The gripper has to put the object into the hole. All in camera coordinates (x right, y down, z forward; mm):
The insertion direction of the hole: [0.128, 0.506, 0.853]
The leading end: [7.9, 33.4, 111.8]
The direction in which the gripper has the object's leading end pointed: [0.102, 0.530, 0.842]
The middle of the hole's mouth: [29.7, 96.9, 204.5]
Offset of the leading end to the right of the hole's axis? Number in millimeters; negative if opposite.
-7.2
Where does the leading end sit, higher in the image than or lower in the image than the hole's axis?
higher
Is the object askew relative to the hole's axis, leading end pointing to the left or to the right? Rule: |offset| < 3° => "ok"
ok
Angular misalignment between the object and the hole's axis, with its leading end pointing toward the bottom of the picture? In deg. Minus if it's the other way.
+1
